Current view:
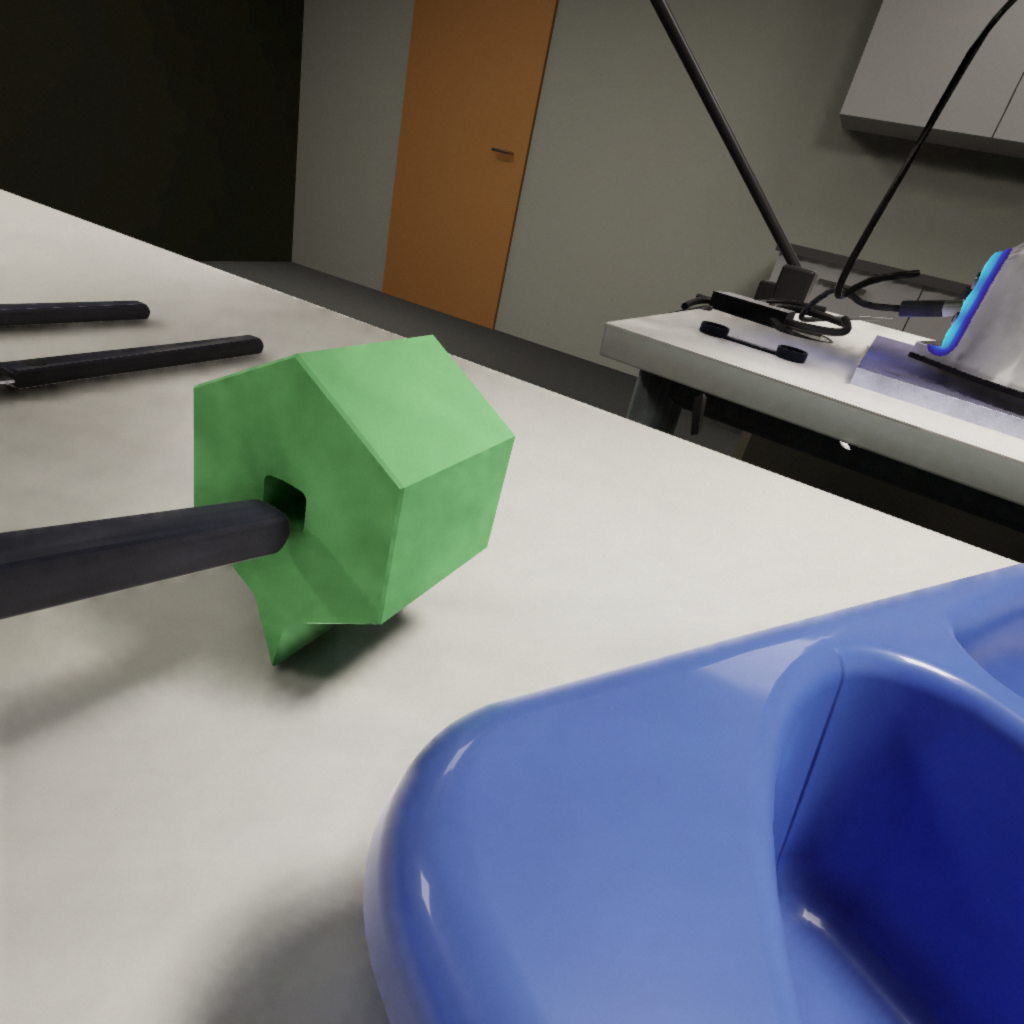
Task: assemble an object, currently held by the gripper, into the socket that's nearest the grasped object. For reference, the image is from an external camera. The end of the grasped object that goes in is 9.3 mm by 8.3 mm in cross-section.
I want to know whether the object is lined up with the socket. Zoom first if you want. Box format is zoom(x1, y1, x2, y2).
zoom(100, 410, 340, 650)
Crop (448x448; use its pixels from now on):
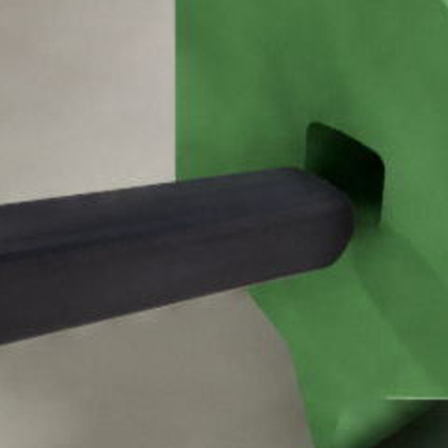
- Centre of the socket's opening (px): [343, 176]
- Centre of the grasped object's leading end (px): [326, 213]
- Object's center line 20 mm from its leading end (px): [139, 248]
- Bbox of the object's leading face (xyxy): [291, 168, 362, 257]
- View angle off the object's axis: 47 degrees
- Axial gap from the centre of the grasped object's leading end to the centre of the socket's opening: 2 mm
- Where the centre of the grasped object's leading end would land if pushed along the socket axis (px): [341, 206]
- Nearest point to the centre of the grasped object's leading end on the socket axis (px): [328, 182]

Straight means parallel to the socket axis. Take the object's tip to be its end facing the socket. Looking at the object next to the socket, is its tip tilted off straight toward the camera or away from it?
Its tip is tilted off away from the camera.

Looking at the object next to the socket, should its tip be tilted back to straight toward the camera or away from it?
Its tip should be tilted back toward the camera.

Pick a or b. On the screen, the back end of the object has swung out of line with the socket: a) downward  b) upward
b

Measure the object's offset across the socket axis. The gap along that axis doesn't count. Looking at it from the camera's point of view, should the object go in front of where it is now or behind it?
front

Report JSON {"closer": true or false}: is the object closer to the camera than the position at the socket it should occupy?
{"closer": false}
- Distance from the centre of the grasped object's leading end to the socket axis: 3 mm
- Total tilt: 12 degrees
